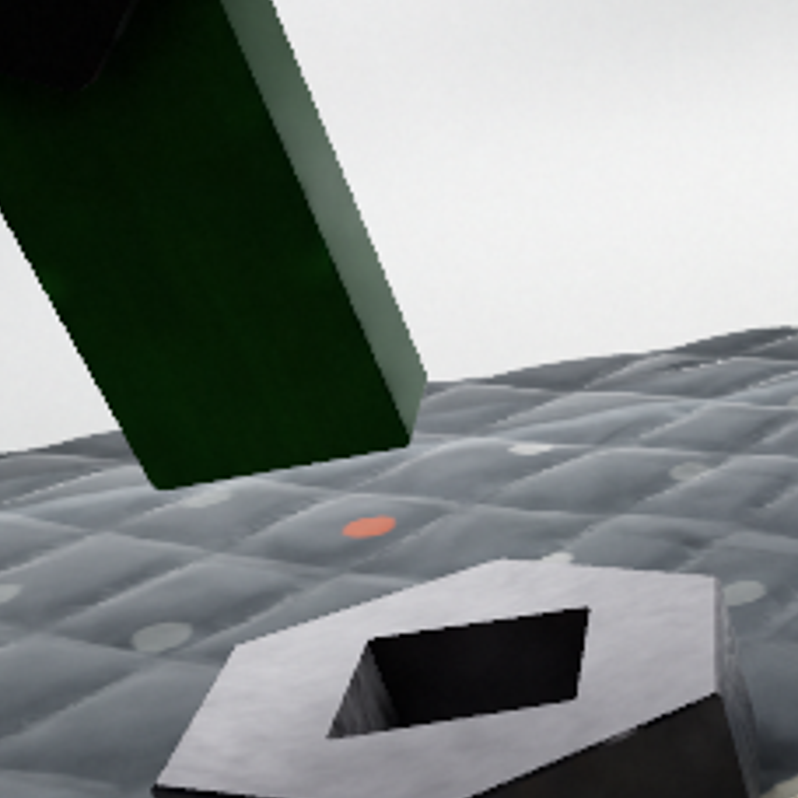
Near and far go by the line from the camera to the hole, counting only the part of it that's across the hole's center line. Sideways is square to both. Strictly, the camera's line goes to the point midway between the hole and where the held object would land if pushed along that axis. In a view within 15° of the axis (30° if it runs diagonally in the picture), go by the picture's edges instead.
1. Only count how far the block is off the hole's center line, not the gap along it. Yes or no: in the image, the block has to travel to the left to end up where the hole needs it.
No
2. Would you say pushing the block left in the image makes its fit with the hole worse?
Yes
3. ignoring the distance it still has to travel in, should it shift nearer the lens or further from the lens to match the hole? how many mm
nearer the lens, 13 mm
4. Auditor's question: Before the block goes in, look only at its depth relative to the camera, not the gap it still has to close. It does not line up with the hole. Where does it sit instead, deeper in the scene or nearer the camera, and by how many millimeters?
Deeper in the scene, 13 mm
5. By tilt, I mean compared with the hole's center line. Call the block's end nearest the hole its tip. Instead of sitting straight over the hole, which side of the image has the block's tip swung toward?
Right
